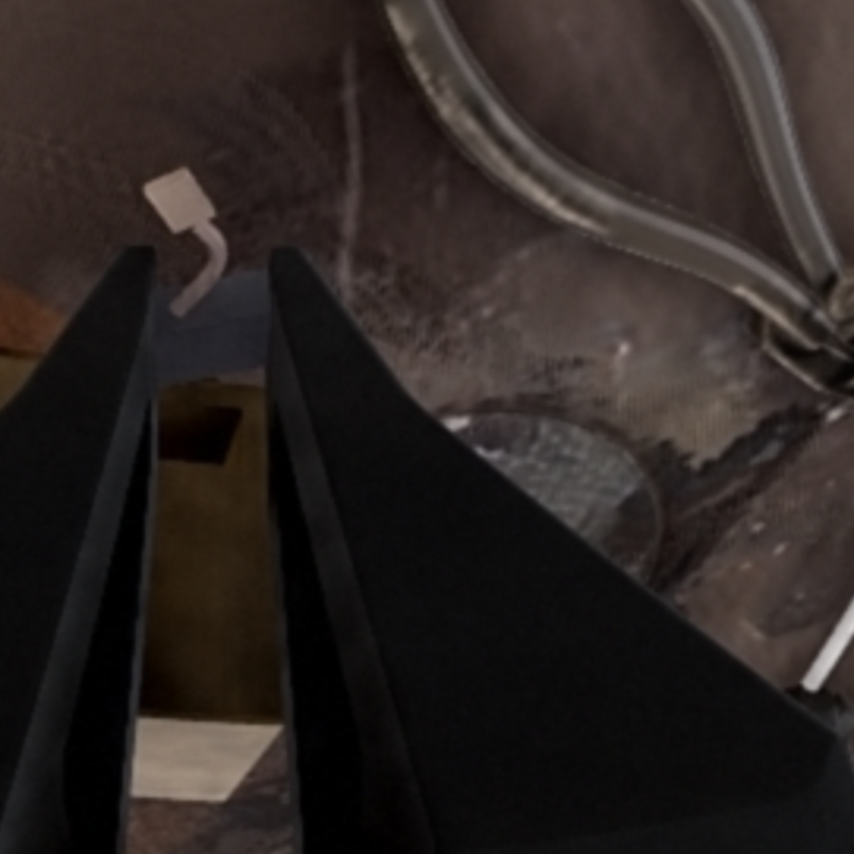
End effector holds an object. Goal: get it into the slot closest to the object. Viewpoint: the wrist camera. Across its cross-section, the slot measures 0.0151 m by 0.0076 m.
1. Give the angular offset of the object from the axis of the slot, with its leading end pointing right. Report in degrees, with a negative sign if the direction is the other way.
9

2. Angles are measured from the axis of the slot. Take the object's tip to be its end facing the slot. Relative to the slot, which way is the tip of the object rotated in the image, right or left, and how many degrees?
Right, 9 degrees

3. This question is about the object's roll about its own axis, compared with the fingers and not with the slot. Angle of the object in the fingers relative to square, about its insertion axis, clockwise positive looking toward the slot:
-12°

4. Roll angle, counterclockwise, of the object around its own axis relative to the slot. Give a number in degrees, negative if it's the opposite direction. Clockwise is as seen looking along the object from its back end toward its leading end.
14

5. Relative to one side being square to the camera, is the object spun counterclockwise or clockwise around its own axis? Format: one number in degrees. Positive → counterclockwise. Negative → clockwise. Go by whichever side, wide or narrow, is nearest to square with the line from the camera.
10

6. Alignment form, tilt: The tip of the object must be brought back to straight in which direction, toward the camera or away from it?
The tip must be brought back 5° toward the camera.

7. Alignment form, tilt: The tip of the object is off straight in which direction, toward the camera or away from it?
The tip is off straight by 5° away from the camera.
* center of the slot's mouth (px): (173, 430)
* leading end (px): (211, 357)
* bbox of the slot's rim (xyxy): [101, 394, 243, 466]
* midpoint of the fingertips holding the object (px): (212, 293)
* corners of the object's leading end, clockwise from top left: (145, 347), (266, 324), (278, 365), (154, 389)
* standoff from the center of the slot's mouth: 15 mm
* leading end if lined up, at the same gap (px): (193, 354)
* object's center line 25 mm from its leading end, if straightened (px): (257, 191)
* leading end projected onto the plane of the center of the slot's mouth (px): (190, 432)
